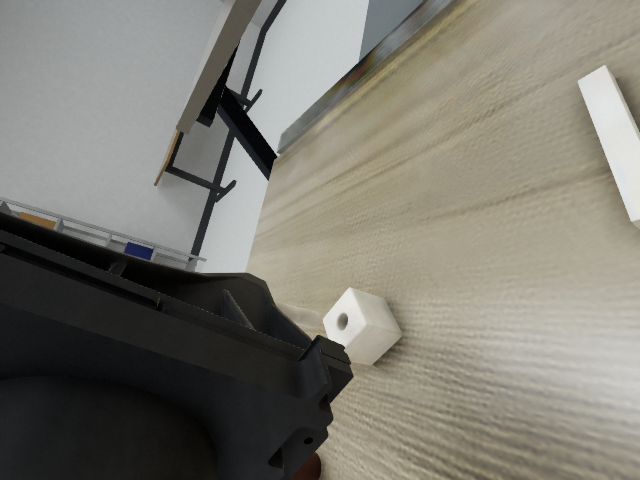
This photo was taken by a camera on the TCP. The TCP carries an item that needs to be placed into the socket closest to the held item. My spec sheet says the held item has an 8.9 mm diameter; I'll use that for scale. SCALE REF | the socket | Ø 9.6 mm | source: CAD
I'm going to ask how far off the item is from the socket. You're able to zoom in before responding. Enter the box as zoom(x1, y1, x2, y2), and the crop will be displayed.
zoom(250, 260, 370, 380)
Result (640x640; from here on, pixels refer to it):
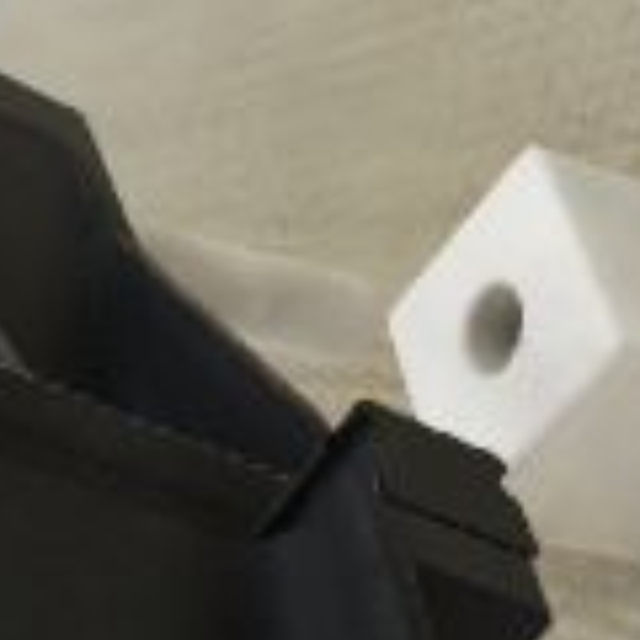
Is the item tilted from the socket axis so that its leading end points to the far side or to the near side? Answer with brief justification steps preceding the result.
If it were straight, the item would be seen about 58° from end-on
It's seen about 47° from end-on
Its back end leans 58 - 47 = 11° to the near side, so its leading end points to the far side
Answer: Far side
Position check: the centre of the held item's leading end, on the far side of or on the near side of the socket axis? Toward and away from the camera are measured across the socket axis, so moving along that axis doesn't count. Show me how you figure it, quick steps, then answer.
Leading end at (349, 320), socket at (488, 327)
Gap along the axis ≈ 15.5 mm
Pushed straight in, it lands at (468, 350)
Its miss has a component of 14.6 px to the far side
Scale that way ≈ 5.58 px/mm
Offset = 14.6 / 5.58 = 2.6 mm
Answer: Far side
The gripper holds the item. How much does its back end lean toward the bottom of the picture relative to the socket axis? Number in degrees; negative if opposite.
1
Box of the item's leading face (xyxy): [319, 277, 380, 364]
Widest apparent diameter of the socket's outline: 99 px
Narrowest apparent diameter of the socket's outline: 58 px
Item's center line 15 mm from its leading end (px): (240, 295)
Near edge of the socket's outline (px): (517, 334)
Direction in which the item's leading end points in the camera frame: [0.70, 0.32, 0.64]
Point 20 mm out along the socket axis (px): (333, 286)
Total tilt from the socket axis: 11°
